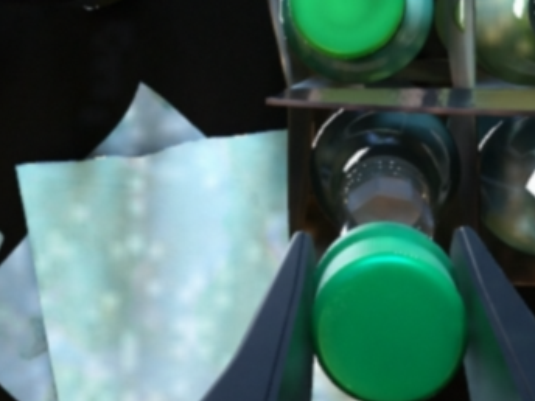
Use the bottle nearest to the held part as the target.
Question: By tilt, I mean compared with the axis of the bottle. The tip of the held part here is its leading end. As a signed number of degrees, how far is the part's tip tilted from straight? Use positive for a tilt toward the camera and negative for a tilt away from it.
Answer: -2°
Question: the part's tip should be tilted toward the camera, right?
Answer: yes
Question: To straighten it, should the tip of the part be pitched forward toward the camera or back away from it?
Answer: The tip should be pitched forward toward the camera.
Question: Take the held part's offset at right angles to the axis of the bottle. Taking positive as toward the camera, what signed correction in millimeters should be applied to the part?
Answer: +1.6 mm
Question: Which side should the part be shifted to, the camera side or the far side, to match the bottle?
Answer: The camera side, 1.6 mm.
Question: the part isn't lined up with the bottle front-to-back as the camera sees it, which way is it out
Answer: back, away from the camera
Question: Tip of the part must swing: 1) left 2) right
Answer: 2
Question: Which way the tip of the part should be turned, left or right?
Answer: It should be turned to the right.
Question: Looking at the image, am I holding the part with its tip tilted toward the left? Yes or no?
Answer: Yes
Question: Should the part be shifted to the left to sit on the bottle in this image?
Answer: No
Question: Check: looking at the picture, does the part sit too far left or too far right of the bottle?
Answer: Too far left
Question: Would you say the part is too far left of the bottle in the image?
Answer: Yes
